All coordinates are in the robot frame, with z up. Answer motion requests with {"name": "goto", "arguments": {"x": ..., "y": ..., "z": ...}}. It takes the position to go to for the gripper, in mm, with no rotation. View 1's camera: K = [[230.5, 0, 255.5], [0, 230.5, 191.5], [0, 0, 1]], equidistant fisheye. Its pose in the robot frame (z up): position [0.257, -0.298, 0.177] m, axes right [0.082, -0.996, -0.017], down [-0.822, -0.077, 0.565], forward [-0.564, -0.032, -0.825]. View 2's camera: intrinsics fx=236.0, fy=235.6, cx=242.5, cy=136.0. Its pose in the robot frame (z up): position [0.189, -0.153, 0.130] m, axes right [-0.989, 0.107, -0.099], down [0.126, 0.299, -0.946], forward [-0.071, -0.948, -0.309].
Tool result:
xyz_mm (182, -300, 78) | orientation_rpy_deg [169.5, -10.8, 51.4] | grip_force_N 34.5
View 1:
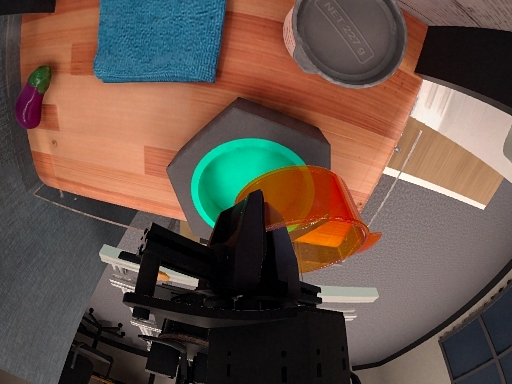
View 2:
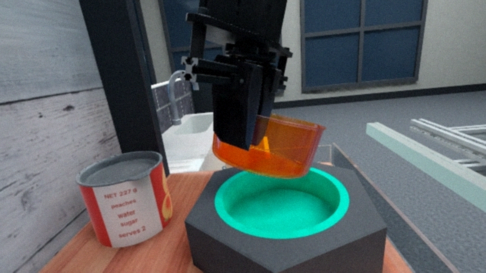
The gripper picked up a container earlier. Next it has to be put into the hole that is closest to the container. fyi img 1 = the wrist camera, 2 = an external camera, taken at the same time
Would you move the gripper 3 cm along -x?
{"name": "goto", "arguments": {"x": 152, "y": -300, "z": 78}}
